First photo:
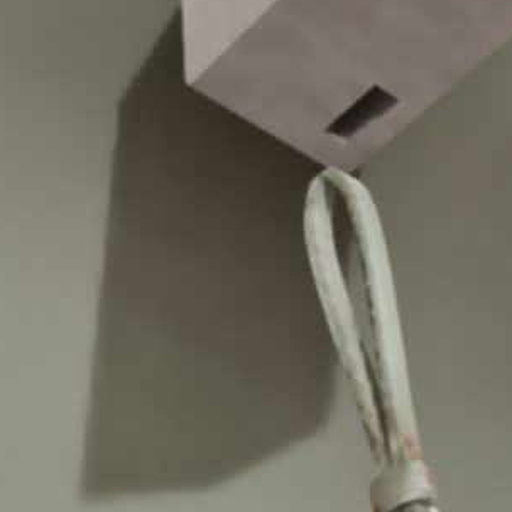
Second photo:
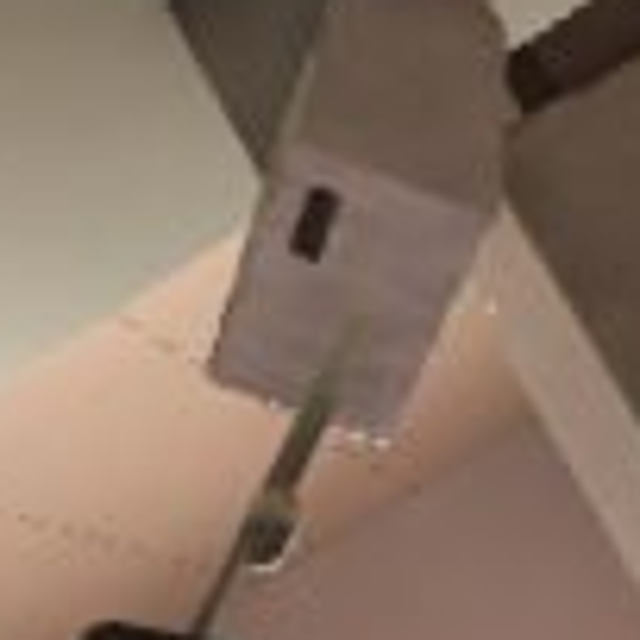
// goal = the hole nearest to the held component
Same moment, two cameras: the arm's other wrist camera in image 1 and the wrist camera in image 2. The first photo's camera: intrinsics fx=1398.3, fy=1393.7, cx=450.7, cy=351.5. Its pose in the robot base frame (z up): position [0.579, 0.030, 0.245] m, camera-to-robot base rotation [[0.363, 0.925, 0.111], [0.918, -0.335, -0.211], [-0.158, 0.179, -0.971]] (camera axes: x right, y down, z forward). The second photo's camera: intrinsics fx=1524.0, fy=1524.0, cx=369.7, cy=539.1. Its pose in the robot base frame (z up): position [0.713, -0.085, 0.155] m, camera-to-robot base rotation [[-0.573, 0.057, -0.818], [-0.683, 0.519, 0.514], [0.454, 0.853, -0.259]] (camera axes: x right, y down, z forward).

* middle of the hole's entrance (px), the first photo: [360, 115]
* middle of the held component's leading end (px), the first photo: [329, 177]
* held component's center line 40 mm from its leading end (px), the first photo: [405, 489]
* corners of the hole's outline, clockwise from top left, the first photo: [322, 131], [375, 84], [399, 100], [346, 146]
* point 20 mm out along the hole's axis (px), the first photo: [379, 232]
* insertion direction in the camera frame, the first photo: [-0.14, -0.78, 0.61]
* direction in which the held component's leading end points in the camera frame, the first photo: [-0.23, -0.84, 0.49]
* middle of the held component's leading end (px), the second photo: [361, 322]
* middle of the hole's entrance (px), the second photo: [314, 224]
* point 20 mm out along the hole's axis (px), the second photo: [294, 313]
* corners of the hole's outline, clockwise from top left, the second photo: [312, 183], [344, 196], [317, 263], [285, 251]
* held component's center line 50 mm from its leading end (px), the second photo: [230, 586]
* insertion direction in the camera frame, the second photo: [0.08, -0.64, 0.76]
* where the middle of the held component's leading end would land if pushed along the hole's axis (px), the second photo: [373, 250]
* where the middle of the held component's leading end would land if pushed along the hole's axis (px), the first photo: [317, 84]
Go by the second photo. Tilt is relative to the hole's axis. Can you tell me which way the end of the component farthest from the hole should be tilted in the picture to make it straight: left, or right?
Right
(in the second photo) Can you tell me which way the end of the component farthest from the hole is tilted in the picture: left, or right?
Left
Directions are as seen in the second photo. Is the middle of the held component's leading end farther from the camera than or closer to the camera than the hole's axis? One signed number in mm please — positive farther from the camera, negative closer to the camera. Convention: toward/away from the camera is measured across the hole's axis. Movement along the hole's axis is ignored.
2
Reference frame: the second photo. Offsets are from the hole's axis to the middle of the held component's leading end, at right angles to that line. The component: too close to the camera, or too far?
Too far
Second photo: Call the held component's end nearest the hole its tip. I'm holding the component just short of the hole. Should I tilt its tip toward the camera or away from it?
Toward the camera.
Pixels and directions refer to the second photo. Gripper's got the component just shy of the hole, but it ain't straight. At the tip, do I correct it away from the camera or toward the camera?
Toward
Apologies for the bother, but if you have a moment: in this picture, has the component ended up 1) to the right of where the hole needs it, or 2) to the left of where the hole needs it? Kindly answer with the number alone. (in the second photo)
1
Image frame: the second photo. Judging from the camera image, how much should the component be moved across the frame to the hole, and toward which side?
7 mm toward the left
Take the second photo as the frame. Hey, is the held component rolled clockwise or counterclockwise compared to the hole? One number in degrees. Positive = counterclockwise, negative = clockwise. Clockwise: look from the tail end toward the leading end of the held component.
-1.3
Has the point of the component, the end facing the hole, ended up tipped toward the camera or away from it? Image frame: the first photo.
Toward the camera
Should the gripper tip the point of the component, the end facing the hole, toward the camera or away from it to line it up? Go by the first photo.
Away from it
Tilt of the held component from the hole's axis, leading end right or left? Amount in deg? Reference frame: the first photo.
left, 4.9°
